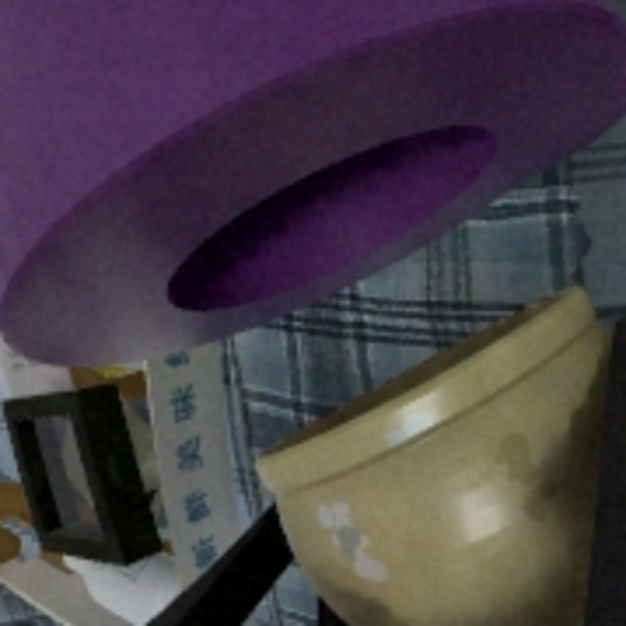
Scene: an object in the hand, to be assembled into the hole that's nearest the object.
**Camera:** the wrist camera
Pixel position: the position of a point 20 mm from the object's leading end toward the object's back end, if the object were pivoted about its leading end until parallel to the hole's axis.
(467, 463)
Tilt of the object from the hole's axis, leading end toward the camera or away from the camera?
toward
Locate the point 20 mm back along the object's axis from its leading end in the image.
(468, 461)
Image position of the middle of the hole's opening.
(337, 229)
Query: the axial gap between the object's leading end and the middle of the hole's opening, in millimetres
34.8 mm
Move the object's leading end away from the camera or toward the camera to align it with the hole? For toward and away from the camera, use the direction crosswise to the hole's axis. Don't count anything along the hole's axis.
away
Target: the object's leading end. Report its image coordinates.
(416, 373)
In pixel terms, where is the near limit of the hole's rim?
(310, 174)
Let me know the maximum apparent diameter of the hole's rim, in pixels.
366 px
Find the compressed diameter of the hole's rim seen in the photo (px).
97 px
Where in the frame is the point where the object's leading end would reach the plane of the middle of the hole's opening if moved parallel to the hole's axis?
(334, 217)
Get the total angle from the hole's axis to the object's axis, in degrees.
4°
